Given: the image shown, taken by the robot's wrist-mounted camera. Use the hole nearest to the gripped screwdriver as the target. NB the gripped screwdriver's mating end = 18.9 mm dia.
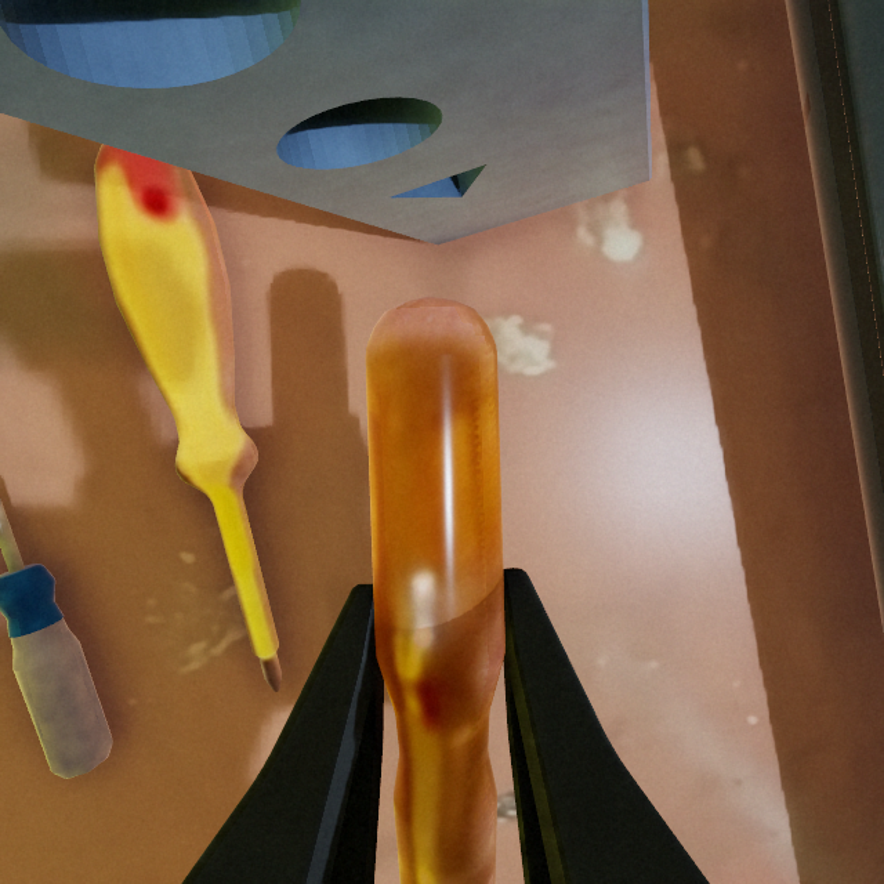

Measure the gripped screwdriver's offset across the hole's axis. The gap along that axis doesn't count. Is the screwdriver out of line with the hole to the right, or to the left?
right
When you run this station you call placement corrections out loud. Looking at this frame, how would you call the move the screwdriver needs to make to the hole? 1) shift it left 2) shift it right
1
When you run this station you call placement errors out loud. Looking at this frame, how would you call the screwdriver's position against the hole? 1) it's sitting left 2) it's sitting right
2
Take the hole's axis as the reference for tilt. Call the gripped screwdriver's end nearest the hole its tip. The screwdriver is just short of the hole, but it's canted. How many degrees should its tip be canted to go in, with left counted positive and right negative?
+11°
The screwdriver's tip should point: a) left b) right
a
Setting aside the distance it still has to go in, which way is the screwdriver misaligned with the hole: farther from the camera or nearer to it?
Farther
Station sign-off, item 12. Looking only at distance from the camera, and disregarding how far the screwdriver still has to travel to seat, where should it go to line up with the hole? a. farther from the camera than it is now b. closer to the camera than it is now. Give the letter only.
b
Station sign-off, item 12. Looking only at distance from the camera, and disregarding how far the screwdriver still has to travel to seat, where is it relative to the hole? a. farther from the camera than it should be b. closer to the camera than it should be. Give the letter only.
a
